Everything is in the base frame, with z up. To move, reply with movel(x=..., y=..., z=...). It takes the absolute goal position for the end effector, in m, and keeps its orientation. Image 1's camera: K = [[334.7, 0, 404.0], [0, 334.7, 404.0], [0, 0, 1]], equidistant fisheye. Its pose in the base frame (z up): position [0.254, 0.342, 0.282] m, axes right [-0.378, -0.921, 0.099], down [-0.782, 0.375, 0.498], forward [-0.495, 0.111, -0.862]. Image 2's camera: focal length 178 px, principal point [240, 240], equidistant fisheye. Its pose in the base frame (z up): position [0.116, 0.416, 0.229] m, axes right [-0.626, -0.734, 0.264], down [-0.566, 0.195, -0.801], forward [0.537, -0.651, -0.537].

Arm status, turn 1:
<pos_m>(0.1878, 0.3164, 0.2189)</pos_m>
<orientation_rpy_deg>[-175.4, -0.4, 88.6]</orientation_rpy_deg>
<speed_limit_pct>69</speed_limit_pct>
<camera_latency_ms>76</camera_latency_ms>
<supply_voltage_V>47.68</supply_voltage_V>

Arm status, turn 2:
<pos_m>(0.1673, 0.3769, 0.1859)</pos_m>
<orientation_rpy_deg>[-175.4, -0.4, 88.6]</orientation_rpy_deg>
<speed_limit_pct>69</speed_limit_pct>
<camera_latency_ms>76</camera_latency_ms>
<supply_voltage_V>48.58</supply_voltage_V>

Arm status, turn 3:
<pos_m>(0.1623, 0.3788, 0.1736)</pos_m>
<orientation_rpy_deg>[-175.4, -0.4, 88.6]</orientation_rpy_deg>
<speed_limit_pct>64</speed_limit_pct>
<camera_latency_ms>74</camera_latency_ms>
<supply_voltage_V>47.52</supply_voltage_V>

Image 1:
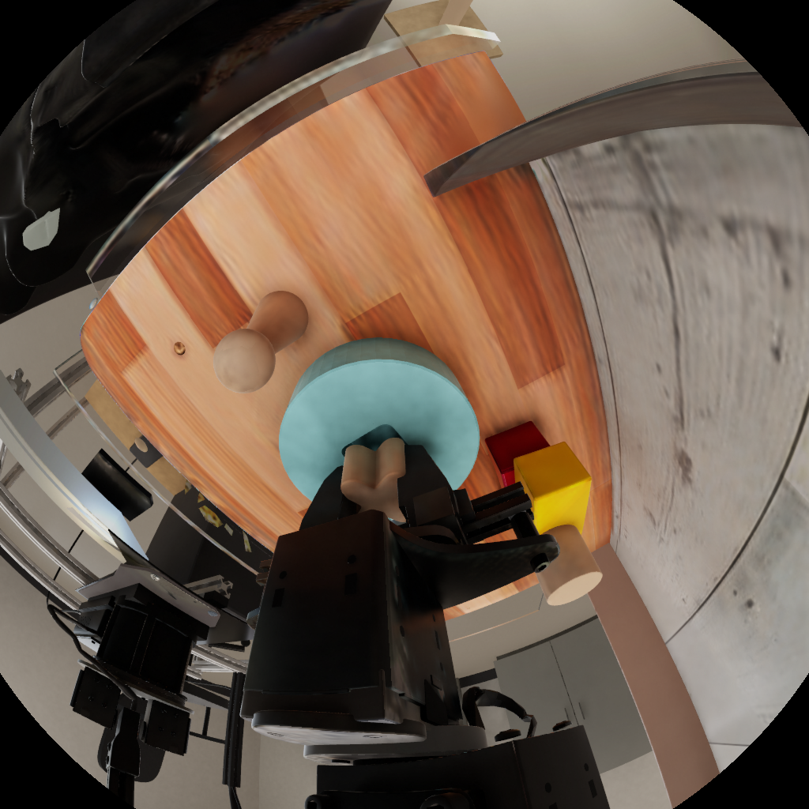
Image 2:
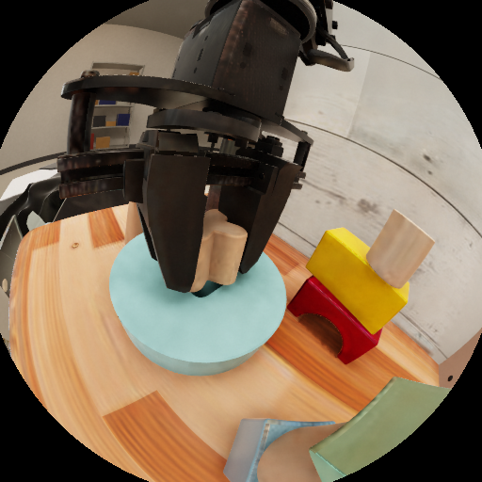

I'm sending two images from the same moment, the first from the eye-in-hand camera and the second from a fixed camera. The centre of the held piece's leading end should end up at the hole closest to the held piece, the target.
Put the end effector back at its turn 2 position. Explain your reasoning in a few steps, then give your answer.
Now at (0.1623, 0.3788, 0.1736)
Move by (0.0050, -0.0019, 0.0123)
x: 0.1623 + 0.0050 = 0.1673
y: 0.3788 - 0.0019 = 0.3769
z: 0.1736 + 0.0123 = 0.1859
So: movel(x=0.1673, y=0.3769, z=0.1859)
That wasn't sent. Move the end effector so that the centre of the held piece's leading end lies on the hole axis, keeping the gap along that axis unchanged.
movel(x=0.1647, y=0.3773, z=0.1736)
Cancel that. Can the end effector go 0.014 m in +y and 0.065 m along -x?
movel(x=0.0973, y=0.3928, z=0.1736)
